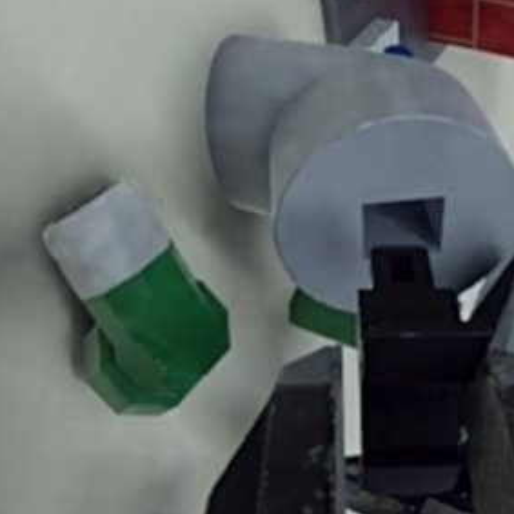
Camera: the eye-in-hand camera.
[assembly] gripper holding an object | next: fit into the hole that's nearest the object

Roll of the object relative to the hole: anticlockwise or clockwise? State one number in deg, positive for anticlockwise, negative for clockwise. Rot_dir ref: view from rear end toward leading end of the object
-2
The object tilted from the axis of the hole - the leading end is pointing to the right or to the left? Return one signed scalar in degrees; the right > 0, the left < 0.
5
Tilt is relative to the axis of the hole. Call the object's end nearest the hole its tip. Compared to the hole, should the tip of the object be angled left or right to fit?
Left.
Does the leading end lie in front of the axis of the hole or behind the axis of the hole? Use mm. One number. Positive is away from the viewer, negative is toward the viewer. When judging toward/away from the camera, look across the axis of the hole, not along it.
-5
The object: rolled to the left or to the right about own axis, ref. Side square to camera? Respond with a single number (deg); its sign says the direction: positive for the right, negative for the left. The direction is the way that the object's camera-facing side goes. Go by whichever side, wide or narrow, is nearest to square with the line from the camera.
8
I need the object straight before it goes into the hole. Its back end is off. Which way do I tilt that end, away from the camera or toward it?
Away from the camera.
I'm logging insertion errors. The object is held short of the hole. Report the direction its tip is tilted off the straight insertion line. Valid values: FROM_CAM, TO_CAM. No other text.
FROM_CAM
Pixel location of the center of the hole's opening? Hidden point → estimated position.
[403, 229]
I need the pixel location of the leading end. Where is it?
[397, 259]
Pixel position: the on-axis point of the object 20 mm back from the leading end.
[405, 325]
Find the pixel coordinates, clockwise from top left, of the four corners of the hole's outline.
[361, 203], [445, 196], [440, 252], [363, 260]
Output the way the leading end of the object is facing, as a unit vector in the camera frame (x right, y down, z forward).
[-0.01, -0.74, 0.67]
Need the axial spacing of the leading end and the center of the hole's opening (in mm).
15
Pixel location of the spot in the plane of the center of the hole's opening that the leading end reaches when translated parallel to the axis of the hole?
[385, 215]
